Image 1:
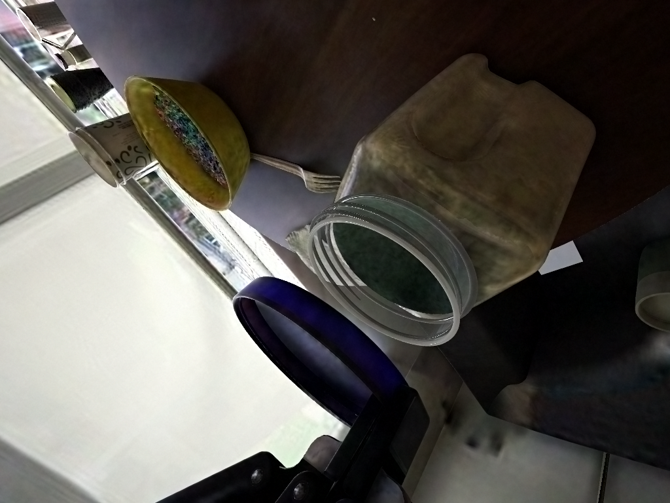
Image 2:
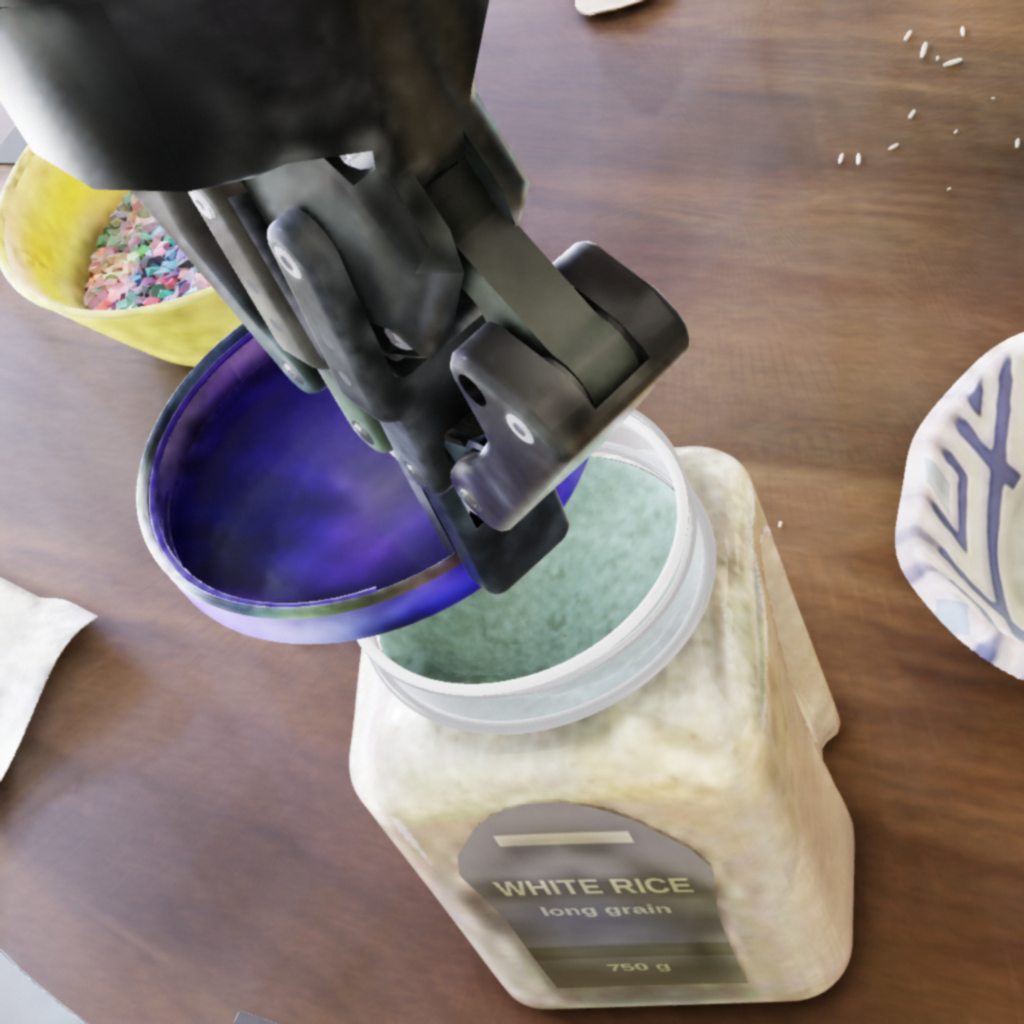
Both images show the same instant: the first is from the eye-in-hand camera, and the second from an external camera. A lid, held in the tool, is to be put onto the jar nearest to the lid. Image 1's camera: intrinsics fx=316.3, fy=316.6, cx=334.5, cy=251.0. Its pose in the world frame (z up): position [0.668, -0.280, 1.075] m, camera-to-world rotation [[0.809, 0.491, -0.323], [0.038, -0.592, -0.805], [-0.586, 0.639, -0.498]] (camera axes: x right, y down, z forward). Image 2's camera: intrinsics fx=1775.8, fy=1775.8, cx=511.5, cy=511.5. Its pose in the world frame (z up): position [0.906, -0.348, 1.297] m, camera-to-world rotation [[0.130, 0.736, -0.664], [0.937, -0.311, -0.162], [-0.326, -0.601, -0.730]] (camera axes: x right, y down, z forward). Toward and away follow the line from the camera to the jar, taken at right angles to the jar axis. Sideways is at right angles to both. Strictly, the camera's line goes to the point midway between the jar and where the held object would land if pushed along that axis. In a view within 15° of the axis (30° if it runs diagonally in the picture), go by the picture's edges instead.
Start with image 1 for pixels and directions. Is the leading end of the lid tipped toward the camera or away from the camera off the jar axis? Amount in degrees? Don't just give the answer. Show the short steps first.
If it were straight, the lid would be seen about 74° from end-on
It's seen about 74° from end-on
Its back end leans 74 - 74 = 0°
So: 0 deg
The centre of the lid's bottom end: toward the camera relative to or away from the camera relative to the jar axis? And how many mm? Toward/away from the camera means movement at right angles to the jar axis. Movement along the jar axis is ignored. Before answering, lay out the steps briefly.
Image 1: leading end at [326, 351], jar at [373, 288]
Image 2: leading end at [377, 459], jar at [508, 535]
Let g be the gap along the axis, d the offset away from image 1's camera, and s the offset to the right in image 1
s ≈ 0.1 mm
In image 1 it looks 38.1 mm out along the axis: 0.87 g + 0.49 d = 38.1
In image 2 it looks -17.0 mm across the axis (right is positive): -0.9 d - 0.43 s = -17.0
Solving: g = 33.2 mm, d = 18.8 mm
So: away, 18.8 mm
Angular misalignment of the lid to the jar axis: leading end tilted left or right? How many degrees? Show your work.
Leading end at [326, 351]
10 mm back along its center line: [313, 367]
If it were straight, that would be at [313, 368]
The difference has a component of 0.4 px left
At about 2.15 px/mm, that's 0.4 / 2.15 = 0.2 mm
Its back end leans asin(0.2 / 10) = 1° that way, so its leading end points right
So: right, 1 deg
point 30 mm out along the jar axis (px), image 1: [337, 336]
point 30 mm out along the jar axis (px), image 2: [463, 453]
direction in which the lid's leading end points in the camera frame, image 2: [0.32, 0.62, 0.72]
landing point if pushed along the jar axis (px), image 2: [432, 548]
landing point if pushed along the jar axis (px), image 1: [363, 302]
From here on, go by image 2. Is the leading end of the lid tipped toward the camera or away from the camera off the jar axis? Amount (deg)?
toward, 1 deg
